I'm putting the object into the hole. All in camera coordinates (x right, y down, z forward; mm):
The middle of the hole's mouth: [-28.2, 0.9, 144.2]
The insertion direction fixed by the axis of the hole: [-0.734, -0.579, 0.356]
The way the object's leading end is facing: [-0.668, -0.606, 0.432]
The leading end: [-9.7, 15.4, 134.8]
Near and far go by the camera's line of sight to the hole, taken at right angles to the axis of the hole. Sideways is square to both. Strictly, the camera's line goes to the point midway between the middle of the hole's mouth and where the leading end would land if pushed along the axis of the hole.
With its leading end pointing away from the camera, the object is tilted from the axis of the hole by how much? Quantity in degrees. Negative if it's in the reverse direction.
4
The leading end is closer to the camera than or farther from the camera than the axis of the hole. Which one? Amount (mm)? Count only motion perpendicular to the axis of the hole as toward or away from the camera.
Closer, 0.4 mm
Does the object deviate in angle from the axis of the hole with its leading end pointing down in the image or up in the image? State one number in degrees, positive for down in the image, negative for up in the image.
-4
